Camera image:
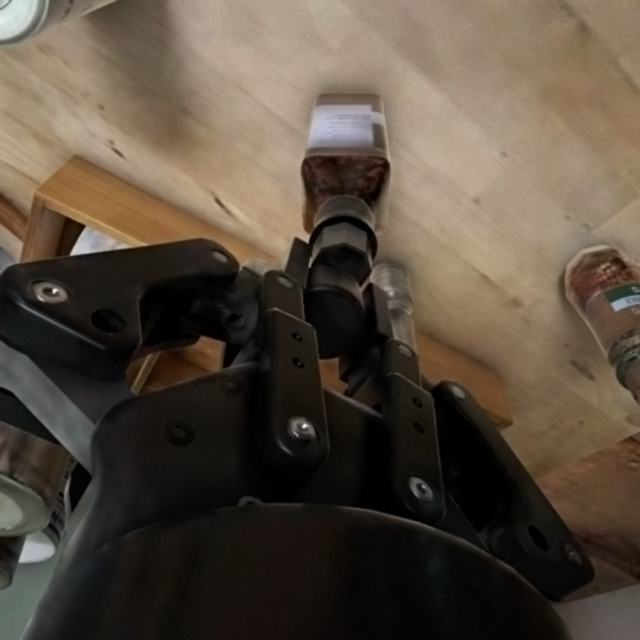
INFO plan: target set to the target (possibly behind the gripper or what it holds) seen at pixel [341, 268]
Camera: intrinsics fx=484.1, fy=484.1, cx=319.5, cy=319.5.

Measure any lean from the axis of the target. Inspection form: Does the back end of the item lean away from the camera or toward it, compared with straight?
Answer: The back end leans 13° toward the camera.

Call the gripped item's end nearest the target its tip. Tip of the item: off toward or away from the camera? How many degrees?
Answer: Away, 13°

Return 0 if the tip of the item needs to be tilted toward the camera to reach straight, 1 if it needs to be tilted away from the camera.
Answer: 0

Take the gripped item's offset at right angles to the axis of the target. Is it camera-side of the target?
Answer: No.

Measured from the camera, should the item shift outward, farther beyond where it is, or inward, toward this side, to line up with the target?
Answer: Inward

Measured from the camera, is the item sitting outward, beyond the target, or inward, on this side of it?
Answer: Outward

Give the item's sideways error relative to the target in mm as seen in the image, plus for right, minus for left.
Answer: -5.6 mm

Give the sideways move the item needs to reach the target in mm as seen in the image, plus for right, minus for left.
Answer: +5.6 mm

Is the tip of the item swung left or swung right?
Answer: It's swung left.

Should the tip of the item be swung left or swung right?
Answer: It should be swung right.

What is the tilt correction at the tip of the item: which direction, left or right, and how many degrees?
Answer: Right, 2°
